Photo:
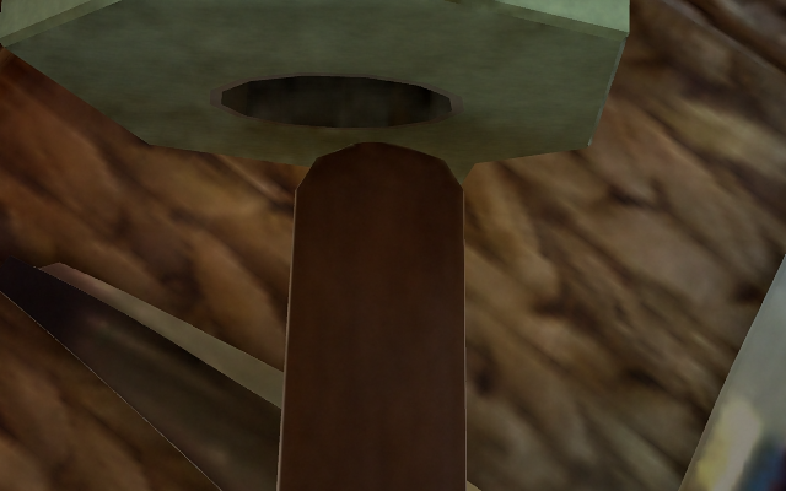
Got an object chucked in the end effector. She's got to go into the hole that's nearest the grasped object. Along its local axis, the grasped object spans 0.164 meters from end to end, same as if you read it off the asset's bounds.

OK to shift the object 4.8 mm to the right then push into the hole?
No. That move goes the wrong way. Swing the object's tail end 4 degrees toward the viewer, pivoting on its leading end. Shift the object 4.8 mm to the left. Then guide it straight in.
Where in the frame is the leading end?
(379, 153)
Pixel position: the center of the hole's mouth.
(333, 104)
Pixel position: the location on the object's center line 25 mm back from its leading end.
(371, 411)
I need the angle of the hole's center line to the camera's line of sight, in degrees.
72 degrees
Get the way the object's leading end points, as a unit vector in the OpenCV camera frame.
[0.03, -1.00, 0.09]
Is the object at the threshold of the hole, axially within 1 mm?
No
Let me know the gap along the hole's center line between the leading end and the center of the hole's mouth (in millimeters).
4.7 mm
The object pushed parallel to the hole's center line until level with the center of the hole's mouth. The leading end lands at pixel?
(381, 107)
